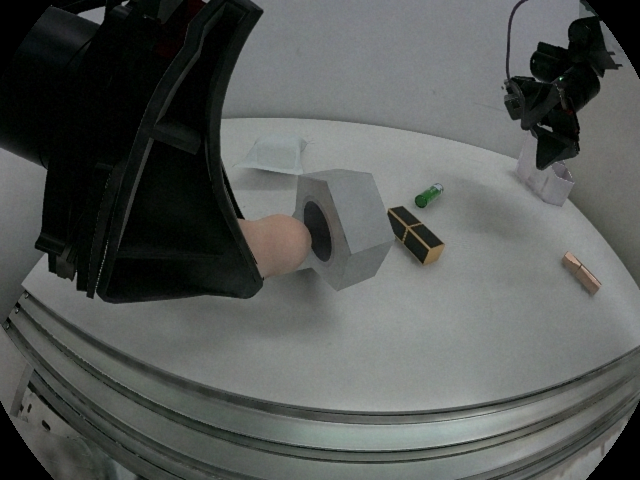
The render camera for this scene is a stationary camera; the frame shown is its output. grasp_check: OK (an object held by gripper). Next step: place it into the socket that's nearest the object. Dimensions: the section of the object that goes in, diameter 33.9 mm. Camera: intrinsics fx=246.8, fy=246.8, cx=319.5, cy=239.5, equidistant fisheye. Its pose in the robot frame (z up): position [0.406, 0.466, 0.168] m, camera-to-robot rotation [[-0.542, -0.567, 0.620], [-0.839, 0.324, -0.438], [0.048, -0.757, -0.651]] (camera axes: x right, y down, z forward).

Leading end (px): (310, 235)
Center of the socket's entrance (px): (316, 231)
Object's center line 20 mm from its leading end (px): (278, 244)
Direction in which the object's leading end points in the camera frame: [0.90, -0.25, 0.37]
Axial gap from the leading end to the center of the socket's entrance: 3.8 mm
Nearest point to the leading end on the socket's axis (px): (310, 233)
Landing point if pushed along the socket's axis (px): (316, 234)
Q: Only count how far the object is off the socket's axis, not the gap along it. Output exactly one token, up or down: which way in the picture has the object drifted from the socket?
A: down
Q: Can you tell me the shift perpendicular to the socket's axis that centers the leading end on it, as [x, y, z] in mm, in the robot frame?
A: [-0.1, 0.0, 1.9]
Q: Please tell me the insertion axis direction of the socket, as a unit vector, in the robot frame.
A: [-0.11, -0.99, 0.00]
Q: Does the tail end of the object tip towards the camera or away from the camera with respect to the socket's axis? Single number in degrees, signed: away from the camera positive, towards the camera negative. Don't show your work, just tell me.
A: 0
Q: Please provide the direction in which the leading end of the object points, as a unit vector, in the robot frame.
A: [-0.11, -0.99, -0.01]
